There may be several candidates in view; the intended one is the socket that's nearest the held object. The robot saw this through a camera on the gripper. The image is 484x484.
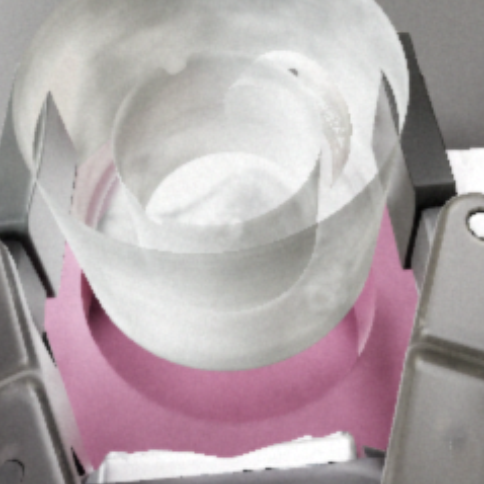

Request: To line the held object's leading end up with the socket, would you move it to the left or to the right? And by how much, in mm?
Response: right, 1.1 mm
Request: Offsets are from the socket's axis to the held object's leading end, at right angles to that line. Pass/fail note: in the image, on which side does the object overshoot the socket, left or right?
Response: Left
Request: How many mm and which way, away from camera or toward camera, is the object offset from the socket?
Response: 6.1 mm away from the camera.
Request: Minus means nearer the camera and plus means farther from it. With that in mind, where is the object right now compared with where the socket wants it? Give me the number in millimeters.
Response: +6.1 mm
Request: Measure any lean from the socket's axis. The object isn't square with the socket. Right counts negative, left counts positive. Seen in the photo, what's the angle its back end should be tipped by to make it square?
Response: -6°
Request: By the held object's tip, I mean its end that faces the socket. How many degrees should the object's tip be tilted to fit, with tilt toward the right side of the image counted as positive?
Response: -6°
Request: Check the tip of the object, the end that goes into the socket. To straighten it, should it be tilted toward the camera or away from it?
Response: Toward the camera
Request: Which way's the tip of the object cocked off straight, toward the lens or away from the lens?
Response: Away
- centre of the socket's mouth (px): [229, 271]
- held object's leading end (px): [228, 226]
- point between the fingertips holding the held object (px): [211, 62]
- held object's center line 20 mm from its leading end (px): [221, 173]
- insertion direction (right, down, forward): [-0.05, 0.72, 0.69]
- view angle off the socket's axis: 31 deg
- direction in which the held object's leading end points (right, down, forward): [0.07, 0.64, 0.76]
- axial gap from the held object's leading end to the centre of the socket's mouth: 6.7 mm
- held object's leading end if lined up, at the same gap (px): [231, 252]
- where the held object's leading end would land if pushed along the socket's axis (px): [226, 244]
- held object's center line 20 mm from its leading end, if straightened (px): [235, 163]
